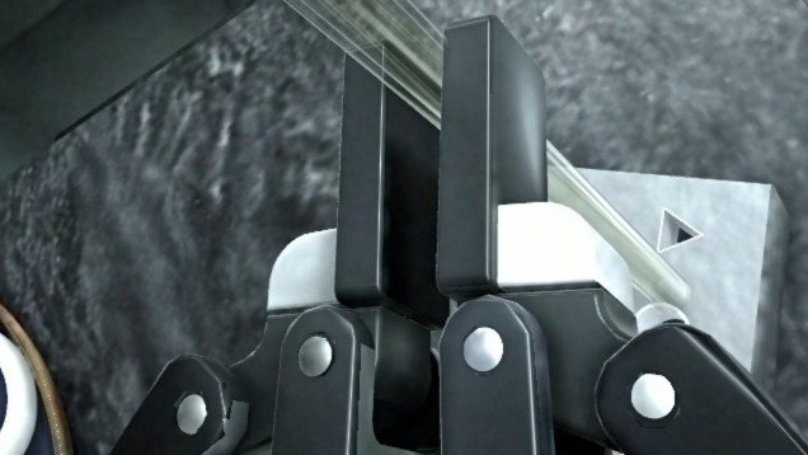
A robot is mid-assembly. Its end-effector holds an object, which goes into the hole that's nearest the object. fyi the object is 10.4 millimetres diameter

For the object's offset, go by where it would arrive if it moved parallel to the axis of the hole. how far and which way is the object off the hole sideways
5.8 mm right
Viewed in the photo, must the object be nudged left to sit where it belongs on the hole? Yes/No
Yes
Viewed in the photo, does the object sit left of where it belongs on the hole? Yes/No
No
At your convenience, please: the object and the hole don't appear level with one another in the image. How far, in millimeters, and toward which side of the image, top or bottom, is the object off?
Toward the top, 7.5 mm
